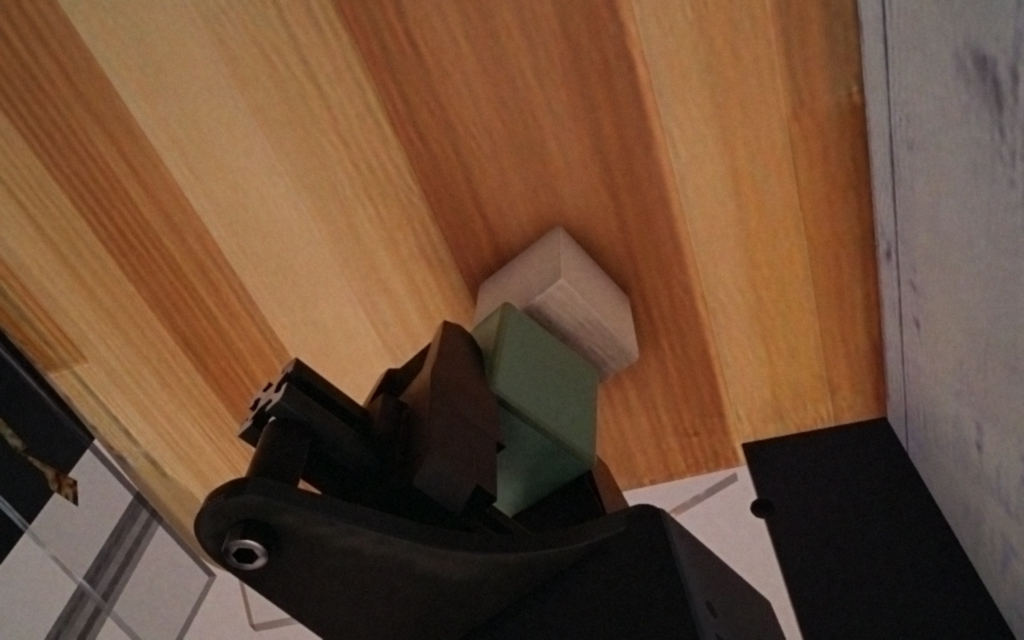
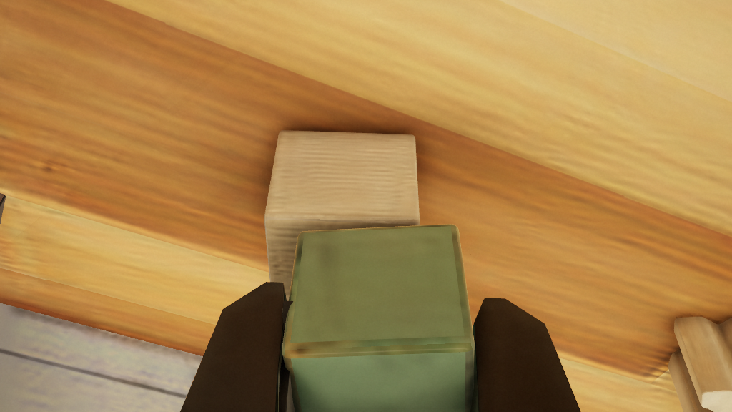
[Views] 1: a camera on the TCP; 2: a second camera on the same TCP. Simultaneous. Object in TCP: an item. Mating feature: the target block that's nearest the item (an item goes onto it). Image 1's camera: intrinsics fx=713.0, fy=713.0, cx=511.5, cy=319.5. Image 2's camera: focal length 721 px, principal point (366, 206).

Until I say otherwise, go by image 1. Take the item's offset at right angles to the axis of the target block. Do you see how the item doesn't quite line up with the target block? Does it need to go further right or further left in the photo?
It needs to go further right.
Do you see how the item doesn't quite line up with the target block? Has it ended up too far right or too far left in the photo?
It's ended up too far left.
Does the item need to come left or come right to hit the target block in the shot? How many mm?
Right, 10 mm
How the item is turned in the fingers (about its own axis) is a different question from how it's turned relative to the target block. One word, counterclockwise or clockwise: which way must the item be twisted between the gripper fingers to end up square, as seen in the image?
clockwise
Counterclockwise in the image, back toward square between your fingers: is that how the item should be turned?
No
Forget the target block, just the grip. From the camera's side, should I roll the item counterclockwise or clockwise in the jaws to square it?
clockwise
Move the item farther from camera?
Yes
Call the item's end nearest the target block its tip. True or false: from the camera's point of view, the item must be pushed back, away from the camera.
True
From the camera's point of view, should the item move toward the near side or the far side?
Toward the far side.
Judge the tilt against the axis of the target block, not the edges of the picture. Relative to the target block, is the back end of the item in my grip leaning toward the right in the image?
No
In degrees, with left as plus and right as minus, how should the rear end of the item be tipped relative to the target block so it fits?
-4°
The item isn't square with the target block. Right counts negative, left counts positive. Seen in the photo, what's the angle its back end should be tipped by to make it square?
-4°
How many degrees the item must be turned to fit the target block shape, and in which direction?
6° clockwise
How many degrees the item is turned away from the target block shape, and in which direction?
6° counterclockwise
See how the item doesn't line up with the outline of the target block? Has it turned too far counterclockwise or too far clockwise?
counterclockwise
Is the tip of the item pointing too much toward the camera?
Yes
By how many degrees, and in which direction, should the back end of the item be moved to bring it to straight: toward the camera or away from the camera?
4°, toward the camera
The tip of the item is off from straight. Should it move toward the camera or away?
away
